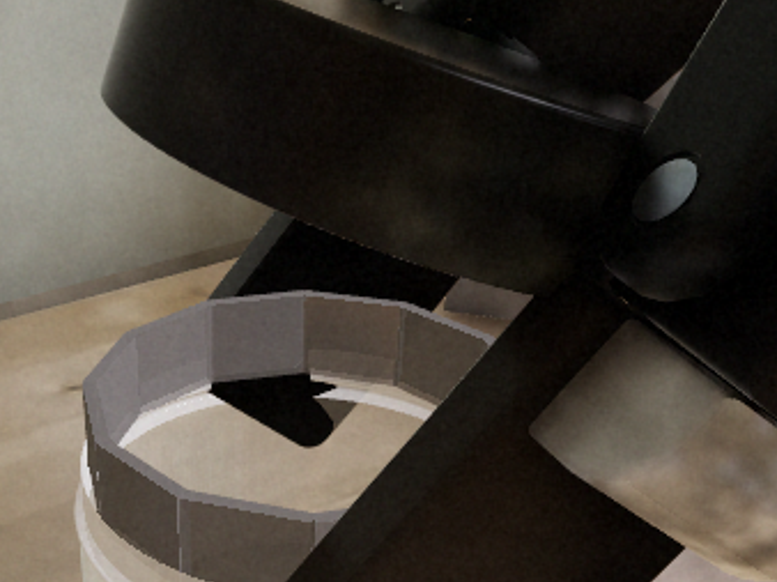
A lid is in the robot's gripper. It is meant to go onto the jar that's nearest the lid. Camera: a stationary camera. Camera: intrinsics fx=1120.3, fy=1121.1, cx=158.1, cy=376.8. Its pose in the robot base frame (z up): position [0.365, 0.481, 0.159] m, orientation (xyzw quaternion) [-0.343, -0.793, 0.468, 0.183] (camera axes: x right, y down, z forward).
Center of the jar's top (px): x=308, y=383
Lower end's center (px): x=369, y=178
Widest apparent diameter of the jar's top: 459 px
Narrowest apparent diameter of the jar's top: 231 px
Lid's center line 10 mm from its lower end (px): x=413, y=69
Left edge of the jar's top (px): x=87, y=371
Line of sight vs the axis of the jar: 60.1°
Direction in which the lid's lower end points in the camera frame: [-0.30, 0.87, 0.40]
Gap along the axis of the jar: 20.2 mm
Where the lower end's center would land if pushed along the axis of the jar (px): x=356, y=374
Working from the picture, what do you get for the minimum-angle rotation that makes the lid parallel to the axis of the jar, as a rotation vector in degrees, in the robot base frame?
[11, 17, 0]
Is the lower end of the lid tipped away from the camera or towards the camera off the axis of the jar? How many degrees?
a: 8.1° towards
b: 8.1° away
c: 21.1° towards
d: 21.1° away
a
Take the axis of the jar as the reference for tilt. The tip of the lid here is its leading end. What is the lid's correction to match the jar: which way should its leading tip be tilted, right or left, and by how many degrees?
Right, 18.3 degrees
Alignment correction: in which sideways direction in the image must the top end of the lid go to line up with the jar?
Left
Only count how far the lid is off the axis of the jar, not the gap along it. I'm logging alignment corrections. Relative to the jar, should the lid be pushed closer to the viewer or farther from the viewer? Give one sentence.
It should be pushed closer to the viewer.
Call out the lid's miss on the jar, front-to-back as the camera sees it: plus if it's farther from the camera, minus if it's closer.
+2.2 mm
